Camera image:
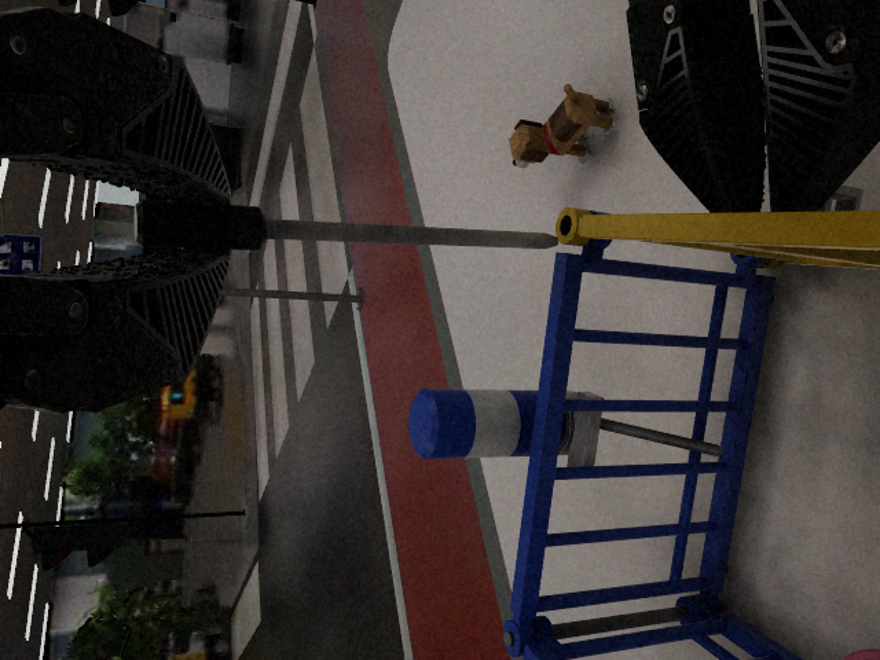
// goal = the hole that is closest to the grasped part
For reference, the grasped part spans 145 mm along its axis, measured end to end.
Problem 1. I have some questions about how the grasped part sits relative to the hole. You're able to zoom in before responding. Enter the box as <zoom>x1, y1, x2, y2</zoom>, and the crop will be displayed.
<zoom>480, 160, 620, 300</zoom>
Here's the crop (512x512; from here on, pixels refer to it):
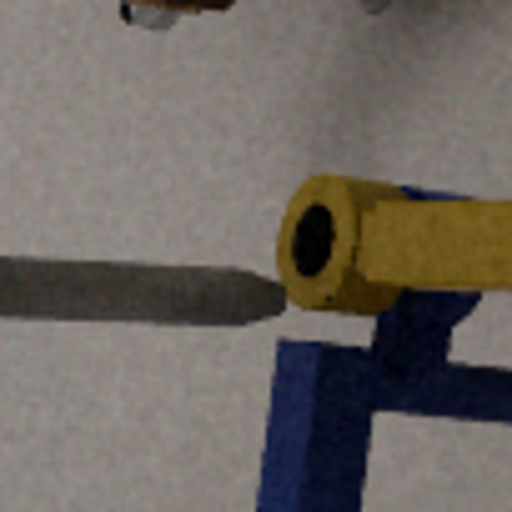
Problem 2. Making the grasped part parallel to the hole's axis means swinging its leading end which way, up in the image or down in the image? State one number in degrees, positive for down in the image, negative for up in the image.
+3
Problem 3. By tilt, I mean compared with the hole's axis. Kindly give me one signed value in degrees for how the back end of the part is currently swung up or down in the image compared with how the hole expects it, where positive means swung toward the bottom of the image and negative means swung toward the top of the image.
+3°
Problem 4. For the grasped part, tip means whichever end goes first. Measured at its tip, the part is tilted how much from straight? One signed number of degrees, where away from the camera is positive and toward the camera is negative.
+5°
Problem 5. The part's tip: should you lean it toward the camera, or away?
toward
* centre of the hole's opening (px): (313, 241)
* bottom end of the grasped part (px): (277, 299)
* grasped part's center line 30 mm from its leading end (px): (31, 288)
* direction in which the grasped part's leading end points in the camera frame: [0.88, -0.03, 0.47]
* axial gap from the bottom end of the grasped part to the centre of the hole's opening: 2 mm
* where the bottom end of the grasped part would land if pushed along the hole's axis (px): (293, 301)
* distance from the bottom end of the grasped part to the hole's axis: 7 mm
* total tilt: 6°
